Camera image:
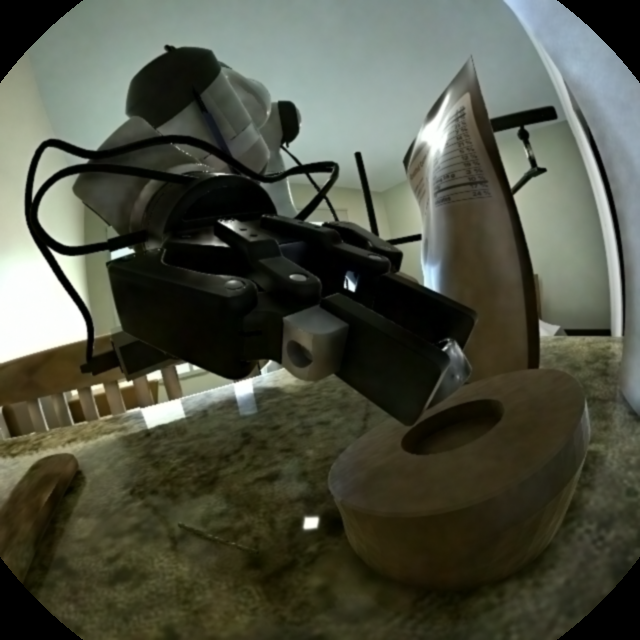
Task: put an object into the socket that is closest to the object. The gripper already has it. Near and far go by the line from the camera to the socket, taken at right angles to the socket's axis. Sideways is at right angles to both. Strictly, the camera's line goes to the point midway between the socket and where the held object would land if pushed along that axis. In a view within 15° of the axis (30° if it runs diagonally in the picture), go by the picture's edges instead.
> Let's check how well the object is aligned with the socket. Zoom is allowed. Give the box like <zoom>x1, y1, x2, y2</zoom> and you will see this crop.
<zoom>330, 270, 560, 500</zoom>
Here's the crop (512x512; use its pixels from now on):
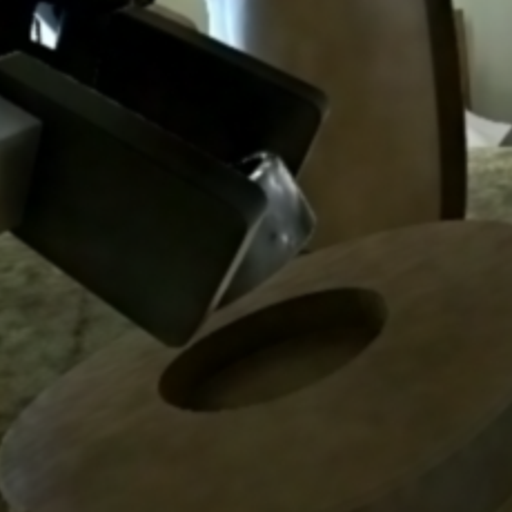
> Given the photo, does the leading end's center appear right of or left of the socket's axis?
Left
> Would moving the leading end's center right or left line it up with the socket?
Right
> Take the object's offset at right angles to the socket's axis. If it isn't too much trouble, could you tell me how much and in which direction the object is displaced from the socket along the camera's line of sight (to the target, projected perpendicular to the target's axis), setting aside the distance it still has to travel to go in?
5.7 mm away from the camera
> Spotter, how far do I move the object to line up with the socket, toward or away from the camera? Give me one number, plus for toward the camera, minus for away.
+5.7 mm
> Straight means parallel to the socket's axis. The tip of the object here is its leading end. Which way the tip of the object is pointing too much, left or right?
It points too much to the right.
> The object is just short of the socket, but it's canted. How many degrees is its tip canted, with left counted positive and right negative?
-9.7°
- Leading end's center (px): [229, 268]
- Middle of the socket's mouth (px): [272, 344]
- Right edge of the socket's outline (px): [383, 295]
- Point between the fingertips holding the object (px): [269, 217]
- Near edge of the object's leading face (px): [240, 299]
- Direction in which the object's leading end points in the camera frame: [0.52, 0.84, -0.15]
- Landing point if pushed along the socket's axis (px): [253, 336]
